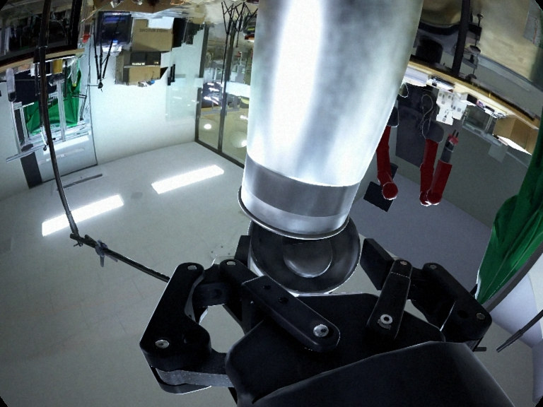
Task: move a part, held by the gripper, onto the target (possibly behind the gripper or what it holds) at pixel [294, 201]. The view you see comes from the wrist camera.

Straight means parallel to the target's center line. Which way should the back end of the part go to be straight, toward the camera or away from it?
Toward the camera, by 21.8°.
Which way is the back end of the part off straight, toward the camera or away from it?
Away from the camera, by 21.8°.
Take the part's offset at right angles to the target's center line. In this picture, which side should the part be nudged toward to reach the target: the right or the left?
It should be nudged toward the left.
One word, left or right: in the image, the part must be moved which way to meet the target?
left
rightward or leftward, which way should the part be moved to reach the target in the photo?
leftward
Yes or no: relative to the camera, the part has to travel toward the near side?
No
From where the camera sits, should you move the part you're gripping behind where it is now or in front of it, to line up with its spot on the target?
Behind
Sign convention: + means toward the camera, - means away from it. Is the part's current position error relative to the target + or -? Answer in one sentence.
The error is +.
